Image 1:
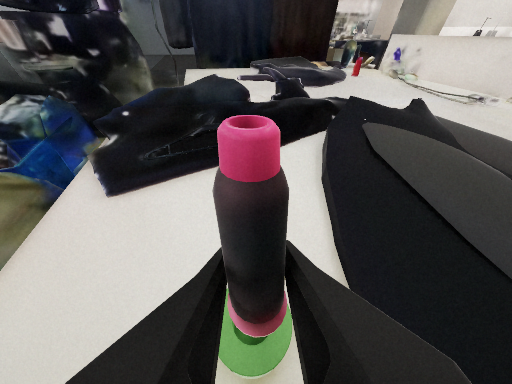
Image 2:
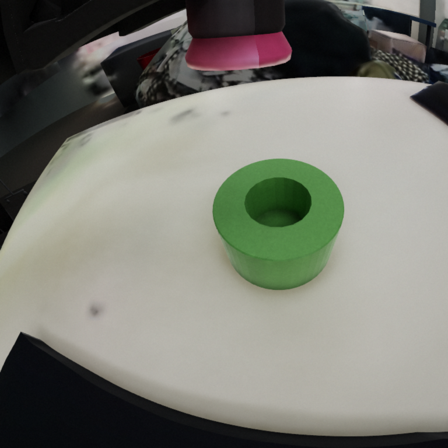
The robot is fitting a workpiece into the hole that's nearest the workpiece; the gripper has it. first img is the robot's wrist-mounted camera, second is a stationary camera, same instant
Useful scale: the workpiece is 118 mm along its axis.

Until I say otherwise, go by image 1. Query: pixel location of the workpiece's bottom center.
(257, 301)
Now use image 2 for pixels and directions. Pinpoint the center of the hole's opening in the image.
(278, 200)
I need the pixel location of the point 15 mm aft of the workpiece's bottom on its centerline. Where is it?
(234, 22)
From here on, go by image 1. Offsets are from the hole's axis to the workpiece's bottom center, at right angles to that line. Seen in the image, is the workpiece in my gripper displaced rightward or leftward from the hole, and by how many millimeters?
Rightward, 4 mm
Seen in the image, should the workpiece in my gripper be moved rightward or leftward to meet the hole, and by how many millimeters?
Leftward, 4 mm
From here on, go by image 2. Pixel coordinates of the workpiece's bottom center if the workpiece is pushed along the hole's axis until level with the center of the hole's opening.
(262, 203)
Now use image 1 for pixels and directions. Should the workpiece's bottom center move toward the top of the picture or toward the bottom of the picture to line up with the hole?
up
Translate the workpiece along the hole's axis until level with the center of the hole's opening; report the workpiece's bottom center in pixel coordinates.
(255, 330)
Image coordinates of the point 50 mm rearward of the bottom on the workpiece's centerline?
(256, 259)
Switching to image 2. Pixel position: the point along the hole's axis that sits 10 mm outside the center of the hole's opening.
(277, 188)
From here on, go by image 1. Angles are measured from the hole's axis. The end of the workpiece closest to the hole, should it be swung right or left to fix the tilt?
It should be swung left.
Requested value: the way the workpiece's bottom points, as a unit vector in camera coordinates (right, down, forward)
[0.01, 0.80, 0.61]
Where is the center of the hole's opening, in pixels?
(251, 319)
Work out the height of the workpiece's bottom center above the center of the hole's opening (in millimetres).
89 mm
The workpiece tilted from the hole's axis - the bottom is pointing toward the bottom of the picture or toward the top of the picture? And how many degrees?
down, 5 deg
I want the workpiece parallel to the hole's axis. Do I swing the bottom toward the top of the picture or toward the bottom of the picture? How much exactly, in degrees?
up, 5 deg
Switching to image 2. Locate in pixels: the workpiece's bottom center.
(238, 57)
